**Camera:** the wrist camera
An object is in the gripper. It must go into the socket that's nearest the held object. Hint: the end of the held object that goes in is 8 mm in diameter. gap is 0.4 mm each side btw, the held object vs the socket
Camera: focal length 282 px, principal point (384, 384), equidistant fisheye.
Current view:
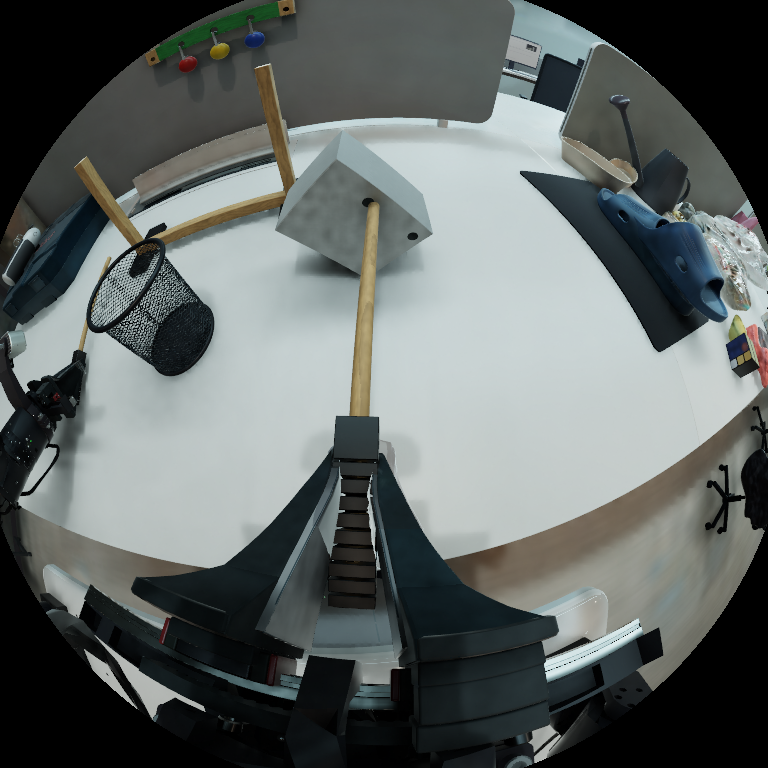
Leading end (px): (374, 205)
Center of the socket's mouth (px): (368, 202)
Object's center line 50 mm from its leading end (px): (370, 246)
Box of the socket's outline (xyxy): [362, 197, 374, 207]
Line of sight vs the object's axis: 30°
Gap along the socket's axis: 0.6 mm
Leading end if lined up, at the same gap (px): (368, 203)
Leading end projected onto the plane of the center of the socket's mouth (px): (373, 205)
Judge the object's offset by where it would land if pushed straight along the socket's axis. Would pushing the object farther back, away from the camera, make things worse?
Yes
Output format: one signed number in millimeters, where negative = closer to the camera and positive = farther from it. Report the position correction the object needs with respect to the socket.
-2.6
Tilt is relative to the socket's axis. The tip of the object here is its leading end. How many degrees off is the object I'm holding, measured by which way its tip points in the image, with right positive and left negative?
4°
